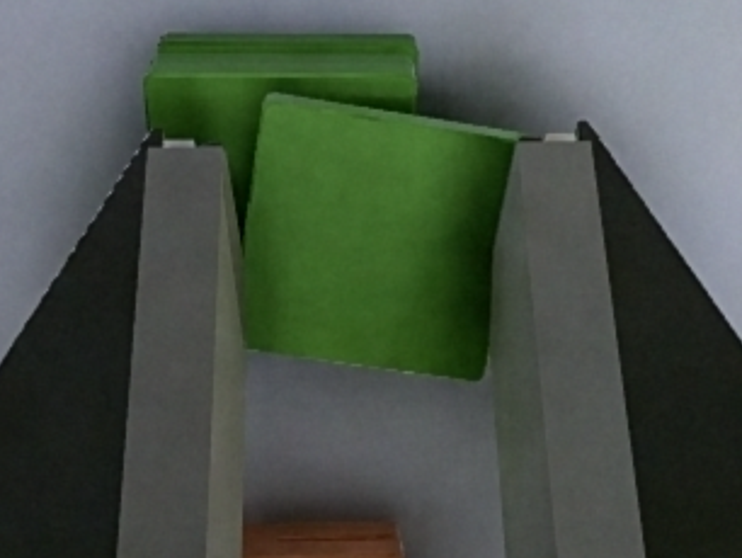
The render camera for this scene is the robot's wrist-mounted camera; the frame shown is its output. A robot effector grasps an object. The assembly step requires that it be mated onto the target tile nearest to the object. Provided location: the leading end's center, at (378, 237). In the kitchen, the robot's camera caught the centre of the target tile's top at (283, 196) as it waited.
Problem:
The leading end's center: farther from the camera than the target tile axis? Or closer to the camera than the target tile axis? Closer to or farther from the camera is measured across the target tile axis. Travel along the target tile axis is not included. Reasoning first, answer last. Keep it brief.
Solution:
Leading end at (378, 237), target tile at (283, 196)
Gap along the axis ≈ 4.7 mm
Pushed straight on, it lands at (376, 214)
Its miss has a component of 19.6 px farther from the camera
Scale that way ≈ 8.83 px/mm
Offset = 19.6 / 8.83 = 2.2 mm
Answer: farther

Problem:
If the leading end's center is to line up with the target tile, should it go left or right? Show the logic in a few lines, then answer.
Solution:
Leading end at (378, 237), target tile at (283, 196)
Gap along the axis ≈ 4.7 mm
Pushed straight on, it lands at (376, 214)
Its miss has a component of 92.7 px right
Scale that way ≈ 10.03 px/mm
Offset = 92.7 / 10.03 = 9.2 mm
Answer: left

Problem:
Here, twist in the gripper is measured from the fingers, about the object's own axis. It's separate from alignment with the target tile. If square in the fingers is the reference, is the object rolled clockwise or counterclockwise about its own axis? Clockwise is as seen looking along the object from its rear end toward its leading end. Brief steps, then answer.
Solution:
Across its leading end, its midline runs from (246, 217) to (506, 257)
Square in the fingers, that would run from (245, 239) to (509, 236)
So it's rolled about 10° clockwise
Answer: clockwise

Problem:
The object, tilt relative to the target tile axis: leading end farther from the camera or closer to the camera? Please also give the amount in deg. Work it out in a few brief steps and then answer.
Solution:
Leading end at (378, 237)
10 mm back along its center line: (381, 282)
If it were straight, that would be at (382, 293)
The difference has a component of 10.5 px closer to the camera
At about 9.4 px/mm, that's 10.5 / 9.4 = 1.1 mm
Its rear end leans asin(1.1 / 10) = 6° that way, so its leading end points farther from the camera
Answer: farther, 6°

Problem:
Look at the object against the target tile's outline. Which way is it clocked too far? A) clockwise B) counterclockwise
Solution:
A

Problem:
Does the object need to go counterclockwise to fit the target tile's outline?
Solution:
Yes
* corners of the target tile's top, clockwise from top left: (140, 73), (418, 73), (410, 304), (161, 306)
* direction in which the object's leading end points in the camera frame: [-0.04, -0.43, 0.90]
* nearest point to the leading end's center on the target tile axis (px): (282, 218)
